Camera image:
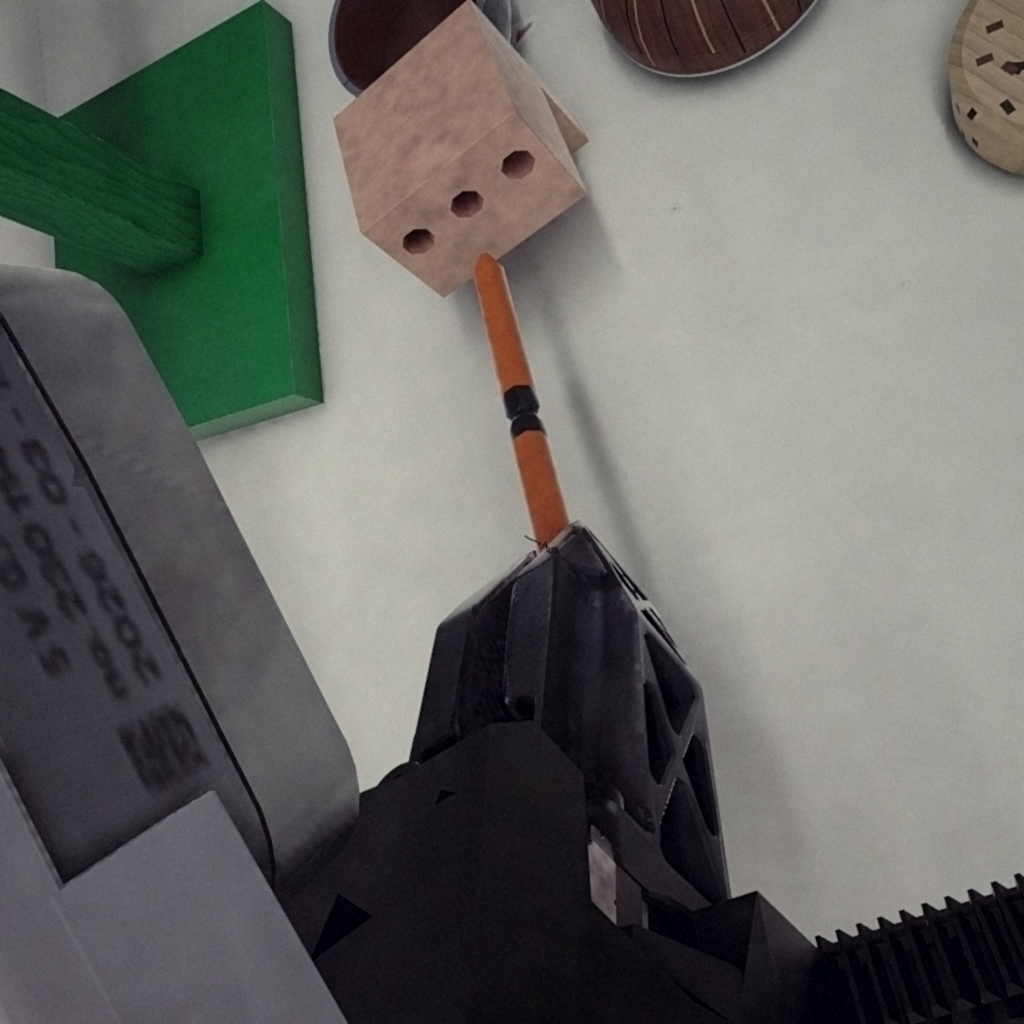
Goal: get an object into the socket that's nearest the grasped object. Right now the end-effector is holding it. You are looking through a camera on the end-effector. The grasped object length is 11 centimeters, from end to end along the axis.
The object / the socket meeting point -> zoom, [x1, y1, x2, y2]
[360, 190, 600, 430]
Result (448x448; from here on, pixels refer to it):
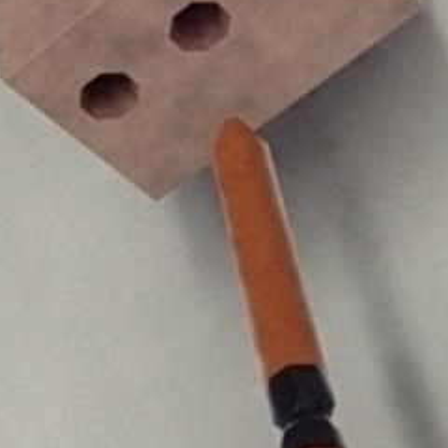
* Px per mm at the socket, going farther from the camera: 6.0
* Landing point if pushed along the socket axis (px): (199,25)
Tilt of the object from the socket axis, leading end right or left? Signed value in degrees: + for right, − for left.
3
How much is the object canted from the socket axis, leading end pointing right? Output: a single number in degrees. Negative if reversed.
3
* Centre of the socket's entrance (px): (199,26)
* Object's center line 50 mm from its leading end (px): (299,396)
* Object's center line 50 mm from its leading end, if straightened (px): (338,439)
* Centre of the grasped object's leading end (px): (233,125)
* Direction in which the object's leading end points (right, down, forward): [-0.16, -0.75, 0.64]
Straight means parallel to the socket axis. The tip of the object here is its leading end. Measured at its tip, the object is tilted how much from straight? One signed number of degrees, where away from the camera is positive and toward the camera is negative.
+10°
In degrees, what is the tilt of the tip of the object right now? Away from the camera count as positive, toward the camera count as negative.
+10°
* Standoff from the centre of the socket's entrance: 19 mm
